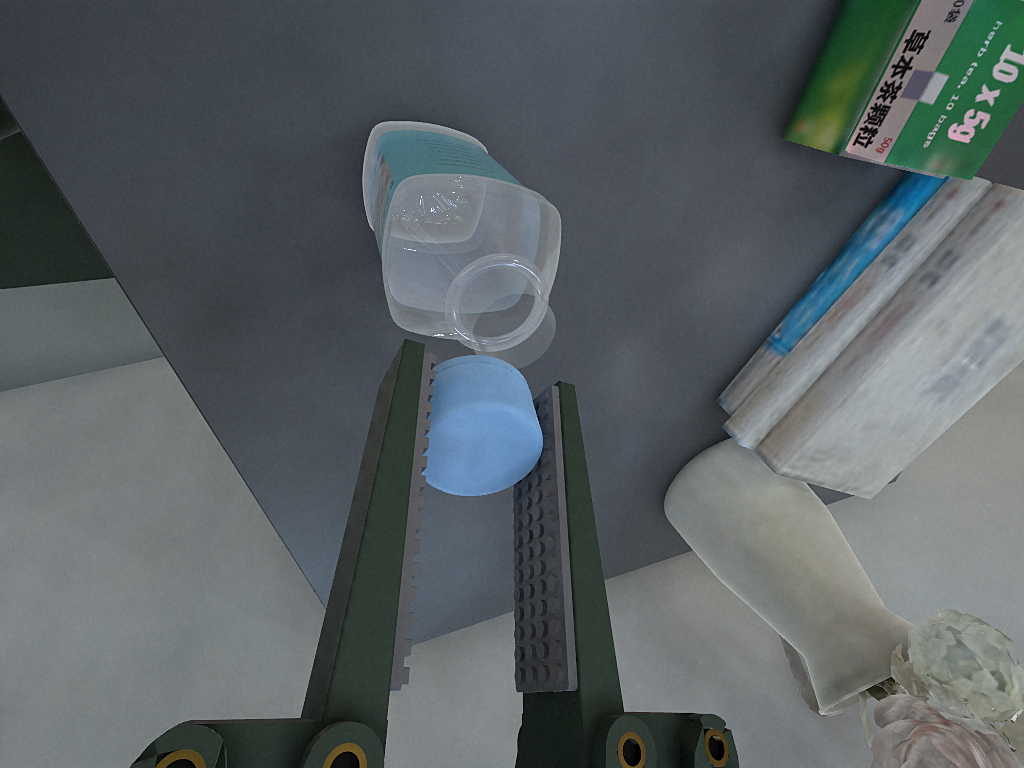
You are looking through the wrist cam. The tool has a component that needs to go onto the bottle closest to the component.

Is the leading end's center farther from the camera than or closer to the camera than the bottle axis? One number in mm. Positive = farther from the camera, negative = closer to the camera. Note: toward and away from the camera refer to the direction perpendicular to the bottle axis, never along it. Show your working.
Leading end at (470, 403), bottle at (498, 306)
Gap along the axis ≈ 33.7 mm
Pushed straight on, it lands at (445, 338)
Its miss has a component of 6.1 px farther from the camera
Scale that way ≈ 2.75 px/mm
Offset = 6.1 / 2.75 = 2.2 mm
Answer: 2.2
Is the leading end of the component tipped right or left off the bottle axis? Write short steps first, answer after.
Leading end at (470, 403)
10 mm back along its center line: (475, 429)
If it were straight, that would be at (480, 427)
The difference has a component of 5.1 px left
At about 4.05 px/mm, that's 5.1 / 4.05 = 1.3 mm
Its back end leans asin(1.3 / 10) = 7° that way, so its leading end points right
Answer: Right
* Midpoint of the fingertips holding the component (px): (476, 395)
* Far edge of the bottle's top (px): (515, 346)
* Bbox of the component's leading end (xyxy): [409, 353, 529, 446]
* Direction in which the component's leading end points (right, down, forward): [-0.17, -0.61, 0.77]
